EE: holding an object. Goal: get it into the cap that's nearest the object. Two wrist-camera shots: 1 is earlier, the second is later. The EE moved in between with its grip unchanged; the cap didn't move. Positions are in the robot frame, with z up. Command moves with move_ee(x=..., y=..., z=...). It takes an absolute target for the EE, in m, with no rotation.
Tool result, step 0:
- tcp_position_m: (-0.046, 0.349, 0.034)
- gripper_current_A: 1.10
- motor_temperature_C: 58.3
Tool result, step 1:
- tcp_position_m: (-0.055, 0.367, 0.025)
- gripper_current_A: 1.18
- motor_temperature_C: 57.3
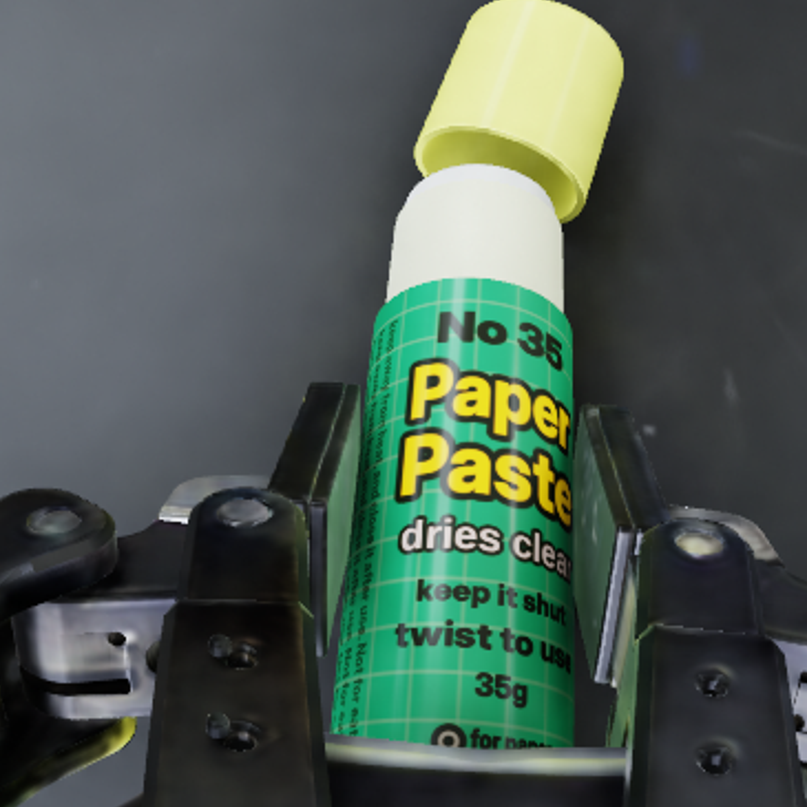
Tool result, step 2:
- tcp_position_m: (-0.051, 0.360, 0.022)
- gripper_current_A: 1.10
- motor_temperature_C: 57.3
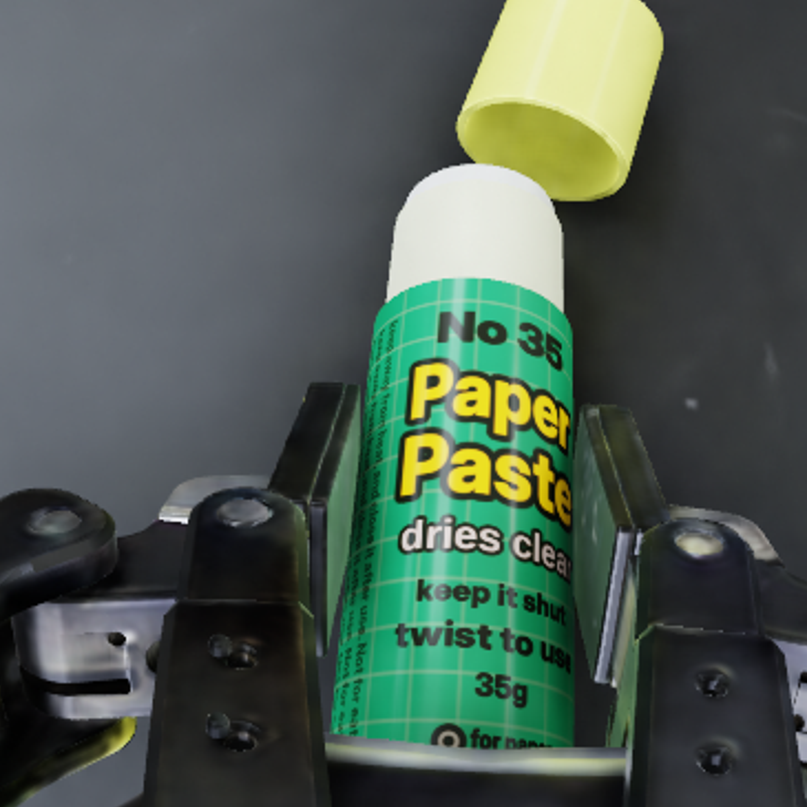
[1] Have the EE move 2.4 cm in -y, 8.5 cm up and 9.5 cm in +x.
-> move_ee(x=0.044, y=0.336, z=0.107)
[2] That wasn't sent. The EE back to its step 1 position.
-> move_ee(x=-0.055, y=0.367, z=0.025)
